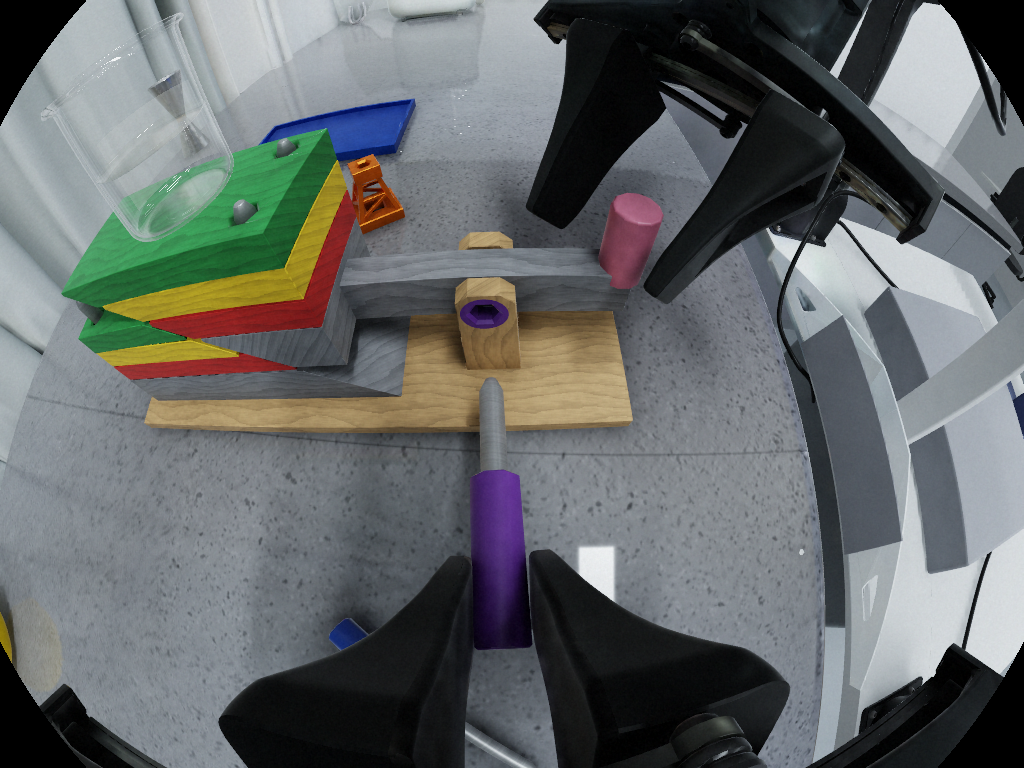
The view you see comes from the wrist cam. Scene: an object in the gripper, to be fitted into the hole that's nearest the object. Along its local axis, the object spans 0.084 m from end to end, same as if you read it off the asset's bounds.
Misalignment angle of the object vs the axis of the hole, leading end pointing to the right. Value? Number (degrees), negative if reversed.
-1.2
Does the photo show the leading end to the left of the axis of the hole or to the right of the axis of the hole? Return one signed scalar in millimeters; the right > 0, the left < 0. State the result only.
+2.2
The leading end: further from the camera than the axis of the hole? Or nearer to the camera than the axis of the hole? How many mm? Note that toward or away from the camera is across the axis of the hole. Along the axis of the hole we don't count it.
8.1 mm further
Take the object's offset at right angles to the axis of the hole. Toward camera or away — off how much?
8.1 mm away from the camera.
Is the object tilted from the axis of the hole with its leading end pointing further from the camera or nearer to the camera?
Further
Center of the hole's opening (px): (484, 314)
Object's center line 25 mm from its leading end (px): (493, 445)
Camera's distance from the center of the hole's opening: 13.8 cm
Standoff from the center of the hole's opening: 21.7 mm
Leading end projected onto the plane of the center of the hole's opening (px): (490, 327)
